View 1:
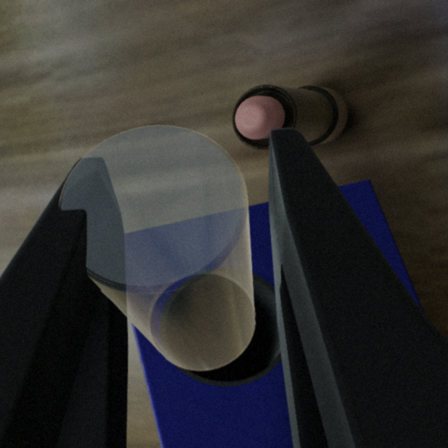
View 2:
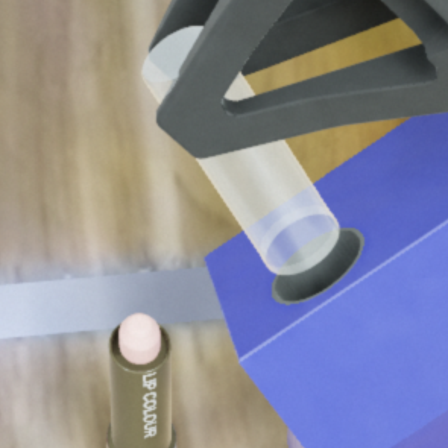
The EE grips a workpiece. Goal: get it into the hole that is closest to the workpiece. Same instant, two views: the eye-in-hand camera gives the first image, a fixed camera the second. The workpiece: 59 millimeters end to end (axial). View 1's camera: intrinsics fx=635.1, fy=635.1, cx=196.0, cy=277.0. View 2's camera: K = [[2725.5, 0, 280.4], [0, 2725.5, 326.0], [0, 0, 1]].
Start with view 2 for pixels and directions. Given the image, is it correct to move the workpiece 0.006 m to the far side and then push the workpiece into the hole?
Not yet. Tilt the workpiece's tail end 3° left and 8° to the far side, pivoting on its leading end. Then make that move, and push it straight in.
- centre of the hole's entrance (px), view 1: [226, 325]
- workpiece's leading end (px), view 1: [202, 321]
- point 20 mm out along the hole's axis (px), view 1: [235, 292]
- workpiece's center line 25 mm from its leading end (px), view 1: [189, 287]
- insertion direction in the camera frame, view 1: [-0.04, 0.36, 0.93]
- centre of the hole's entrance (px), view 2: [317, 265]
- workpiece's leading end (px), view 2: [302, 244]
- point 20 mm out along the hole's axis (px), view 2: [271, 201]
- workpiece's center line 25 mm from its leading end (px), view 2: [251, 165]
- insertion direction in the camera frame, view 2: [0.54, 0.72, 0.43]
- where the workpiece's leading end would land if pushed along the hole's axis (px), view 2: [324, 274]
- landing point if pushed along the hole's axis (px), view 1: [200, 334]

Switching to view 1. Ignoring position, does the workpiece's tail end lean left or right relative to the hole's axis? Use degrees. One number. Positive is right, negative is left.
-6

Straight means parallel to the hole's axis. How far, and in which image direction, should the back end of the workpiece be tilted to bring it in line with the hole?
6° to the right
